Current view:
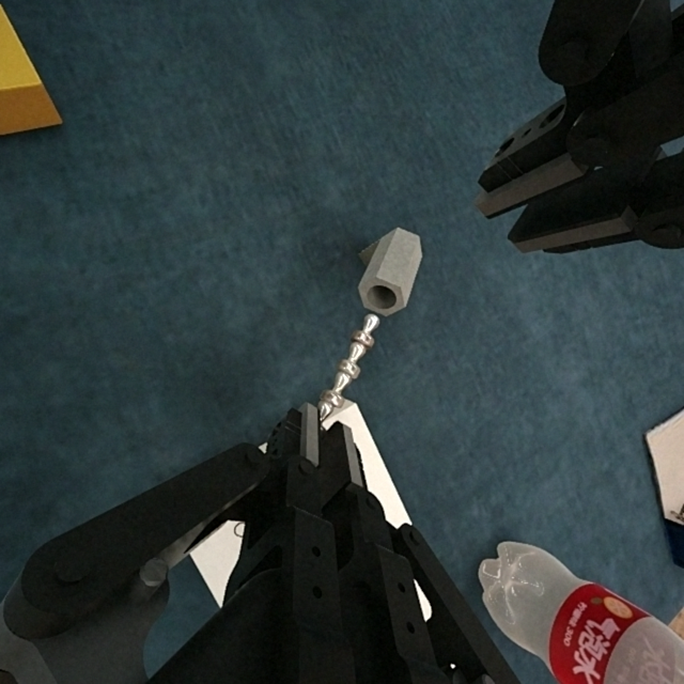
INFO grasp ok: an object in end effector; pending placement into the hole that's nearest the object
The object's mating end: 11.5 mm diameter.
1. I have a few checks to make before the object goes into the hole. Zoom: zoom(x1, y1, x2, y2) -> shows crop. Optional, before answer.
zoom(320, 250, 450, 380)
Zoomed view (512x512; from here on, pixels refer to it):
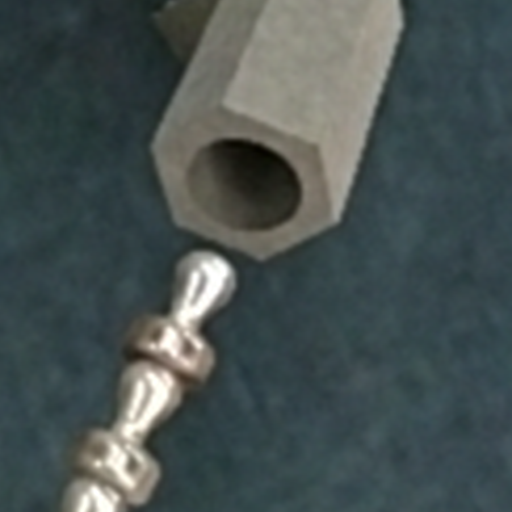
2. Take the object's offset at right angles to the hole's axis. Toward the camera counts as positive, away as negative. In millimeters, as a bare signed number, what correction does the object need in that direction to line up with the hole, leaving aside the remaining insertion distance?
5
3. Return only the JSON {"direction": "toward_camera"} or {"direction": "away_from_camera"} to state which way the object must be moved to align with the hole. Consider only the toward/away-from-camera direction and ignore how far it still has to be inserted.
{"direction": "toward_camera"}
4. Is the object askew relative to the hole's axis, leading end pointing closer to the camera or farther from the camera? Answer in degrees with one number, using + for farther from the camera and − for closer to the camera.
-20
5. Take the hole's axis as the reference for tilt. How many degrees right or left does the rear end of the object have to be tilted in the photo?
5° right.
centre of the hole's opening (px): (243, 186)
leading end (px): (213, 262)
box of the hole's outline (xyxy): [186, 138, 302, 231]
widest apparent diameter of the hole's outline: 120 px
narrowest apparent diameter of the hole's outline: 90 px
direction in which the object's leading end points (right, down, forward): [0.44, -0.84, 0.30]
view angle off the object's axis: 66°
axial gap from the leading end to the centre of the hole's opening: 9 mm
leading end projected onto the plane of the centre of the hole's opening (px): (232, 214)
